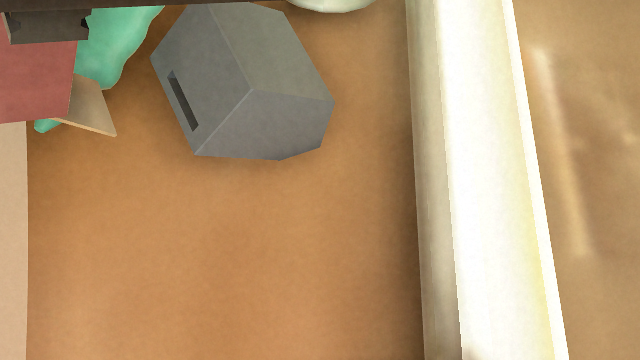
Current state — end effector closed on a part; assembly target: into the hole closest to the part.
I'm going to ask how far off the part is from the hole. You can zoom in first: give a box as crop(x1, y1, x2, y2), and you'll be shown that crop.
crop(40, 0, 260, 220)
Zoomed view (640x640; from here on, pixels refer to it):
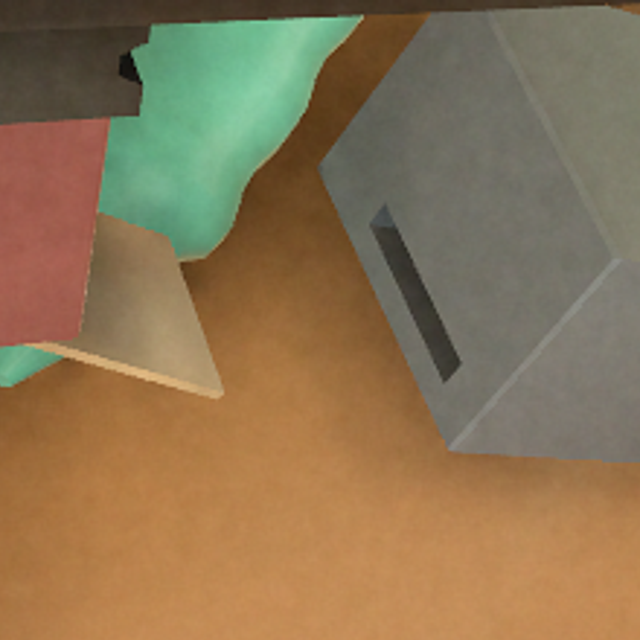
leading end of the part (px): (192, 316)
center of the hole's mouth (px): (414, 292)
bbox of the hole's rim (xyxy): [368, 203, 461, 384]
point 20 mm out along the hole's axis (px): (235, 268)
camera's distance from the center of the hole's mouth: 20.9 cm
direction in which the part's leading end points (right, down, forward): [0.54, 0.17, 0.82]
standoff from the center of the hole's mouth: 23 mm
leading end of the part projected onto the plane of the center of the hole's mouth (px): (397, 338)
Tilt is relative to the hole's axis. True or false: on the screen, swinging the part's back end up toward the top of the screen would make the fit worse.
True
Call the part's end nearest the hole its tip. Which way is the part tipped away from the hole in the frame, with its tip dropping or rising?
dropping
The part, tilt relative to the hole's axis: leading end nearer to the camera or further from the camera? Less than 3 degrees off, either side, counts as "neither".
further
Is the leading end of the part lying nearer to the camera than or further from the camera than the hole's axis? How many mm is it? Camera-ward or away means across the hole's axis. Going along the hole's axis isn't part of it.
2 mm further
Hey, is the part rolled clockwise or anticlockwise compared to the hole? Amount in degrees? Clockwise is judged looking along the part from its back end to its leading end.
0.6 degrees clockwise
